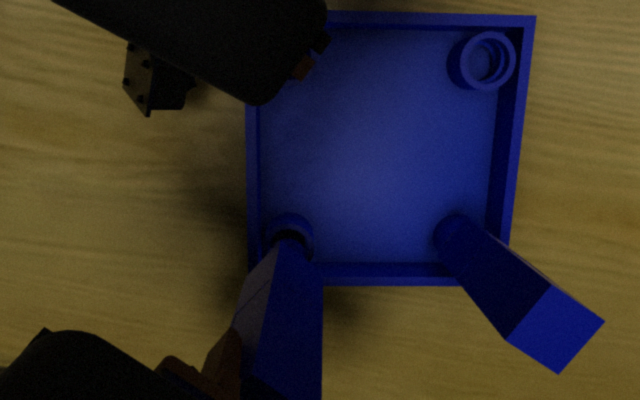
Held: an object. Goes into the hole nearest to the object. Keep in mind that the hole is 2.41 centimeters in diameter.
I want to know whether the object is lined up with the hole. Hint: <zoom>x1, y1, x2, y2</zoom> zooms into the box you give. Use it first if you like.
<zoom>200, 210, 360, 370</zoom>
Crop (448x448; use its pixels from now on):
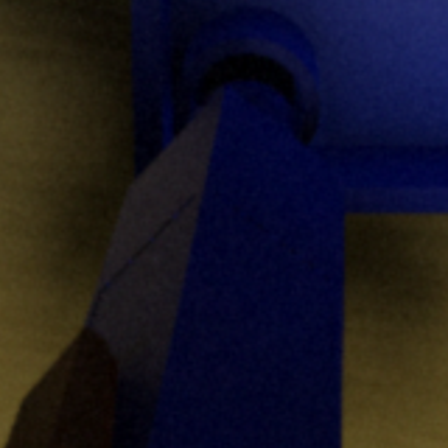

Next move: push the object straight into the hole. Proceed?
Not yet. Tilt the object's tail end 2° to the right and 7° toward the viewer, pivoting on its leading end. Then push it straight in.
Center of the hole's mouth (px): [247, 107]
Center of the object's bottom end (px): [246, 123]
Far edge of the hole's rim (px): [242, 161]
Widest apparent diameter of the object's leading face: 97 px
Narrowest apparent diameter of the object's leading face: 87 px
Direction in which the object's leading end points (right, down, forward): [0.01, -0.35, 0.94]
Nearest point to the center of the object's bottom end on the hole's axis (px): [246, 124]
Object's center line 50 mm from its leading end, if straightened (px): [238, 225]
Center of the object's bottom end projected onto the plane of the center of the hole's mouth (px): [248, 106]
